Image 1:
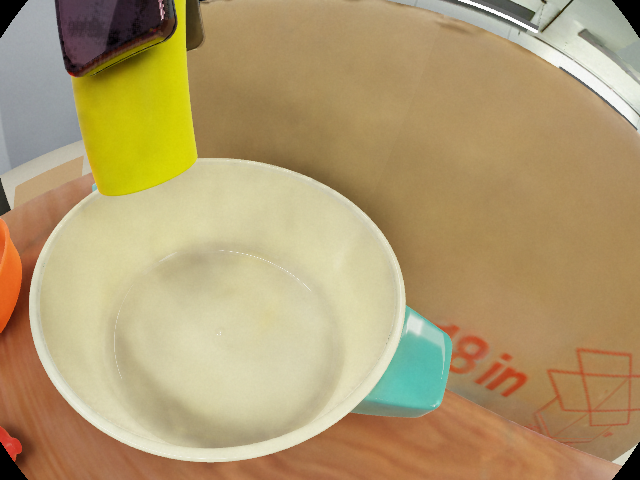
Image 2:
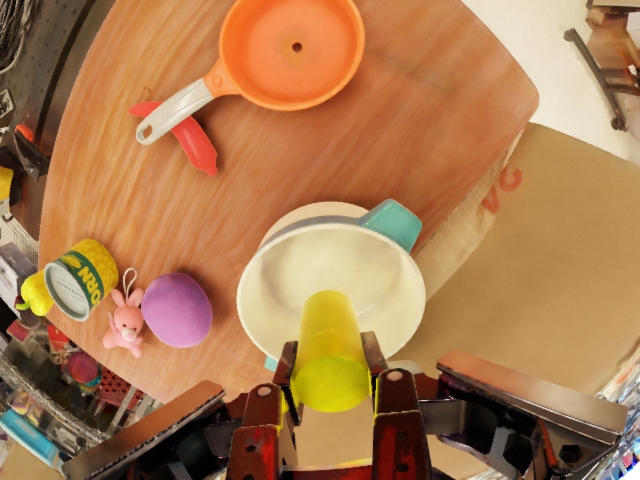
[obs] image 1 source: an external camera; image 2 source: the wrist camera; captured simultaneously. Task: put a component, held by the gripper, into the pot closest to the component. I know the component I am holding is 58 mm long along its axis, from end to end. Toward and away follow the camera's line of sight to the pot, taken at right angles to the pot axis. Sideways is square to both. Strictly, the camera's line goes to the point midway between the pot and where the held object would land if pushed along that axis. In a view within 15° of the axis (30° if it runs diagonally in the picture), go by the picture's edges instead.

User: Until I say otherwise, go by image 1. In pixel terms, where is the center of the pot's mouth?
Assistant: x=211, y=234
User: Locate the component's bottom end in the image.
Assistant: x=146, y=169
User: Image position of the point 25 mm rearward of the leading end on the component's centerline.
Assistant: x=129, y=78
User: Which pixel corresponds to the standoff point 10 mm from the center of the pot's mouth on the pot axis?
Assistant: x=211, y=207
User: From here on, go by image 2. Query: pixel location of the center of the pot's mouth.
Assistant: x=331, y=314
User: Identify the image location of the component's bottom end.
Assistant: x=328, y=314
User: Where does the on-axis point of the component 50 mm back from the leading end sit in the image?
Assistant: x=331, y=373
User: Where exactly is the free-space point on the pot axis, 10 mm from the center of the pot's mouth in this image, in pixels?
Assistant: x=332, y=325
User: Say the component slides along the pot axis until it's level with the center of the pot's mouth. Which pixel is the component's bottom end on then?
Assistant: x=327, y=291
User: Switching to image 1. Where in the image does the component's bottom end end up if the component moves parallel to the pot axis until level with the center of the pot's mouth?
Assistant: x=156, y=232
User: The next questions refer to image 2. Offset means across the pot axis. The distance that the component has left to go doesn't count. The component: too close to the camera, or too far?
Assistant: Too close
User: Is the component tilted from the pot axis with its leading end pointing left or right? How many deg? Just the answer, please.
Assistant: left, 1.2 deg
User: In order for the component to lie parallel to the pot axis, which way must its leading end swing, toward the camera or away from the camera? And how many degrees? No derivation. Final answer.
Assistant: toward, 10.7 deg
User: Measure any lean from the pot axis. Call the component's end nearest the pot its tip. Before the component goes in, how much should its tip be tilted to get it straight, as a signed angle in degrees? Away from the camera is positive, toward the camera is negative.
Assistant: -10.7°
